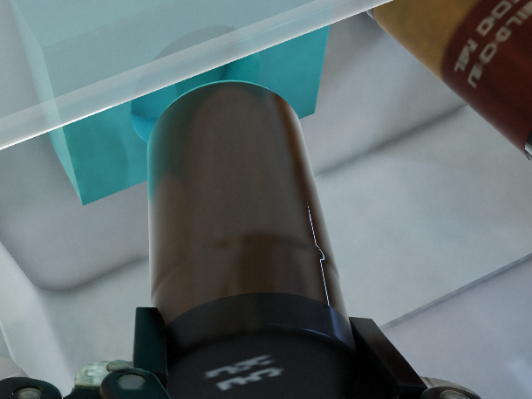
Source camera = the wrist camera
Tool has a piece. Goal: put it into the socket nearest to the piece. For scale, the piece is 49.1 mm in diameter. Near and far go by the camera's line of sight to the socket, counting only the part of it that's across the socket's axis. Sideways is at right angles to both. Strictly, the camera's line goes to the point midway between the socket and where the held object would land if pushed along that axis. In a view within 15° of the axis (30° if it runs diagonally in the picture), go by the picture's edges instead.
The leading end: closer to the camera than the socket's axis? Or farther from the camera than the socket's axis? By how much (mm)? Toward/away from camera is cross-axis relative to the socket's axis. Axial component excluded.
1.7 mm closer
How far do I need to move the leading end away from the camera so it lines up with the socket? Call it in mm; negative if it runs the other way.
1.7
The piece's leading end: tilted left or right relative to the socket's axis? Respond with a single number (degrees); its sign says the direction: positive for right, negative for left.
17
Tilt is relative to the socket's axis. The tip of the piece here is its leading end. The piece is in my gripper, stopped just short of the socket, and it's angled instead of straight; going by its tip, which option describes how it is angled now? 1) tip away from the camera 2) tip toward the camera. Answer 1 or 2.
1
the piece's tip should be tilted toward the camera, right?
yes
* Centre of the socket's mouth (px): [196, 92]
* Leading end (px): [222, 138]
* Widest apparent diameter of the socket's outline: 149 px
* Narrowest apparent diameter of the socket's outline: 99 px
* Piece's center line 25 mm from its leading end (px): [229, 192]
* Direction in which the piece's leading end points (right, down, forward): [0.01, -0.78, 0.62]
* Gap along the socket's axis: 24.8 mm
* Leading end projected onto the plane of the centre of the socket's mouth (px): [189, 93]
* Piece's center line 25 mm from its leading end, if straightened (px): [260, 190]
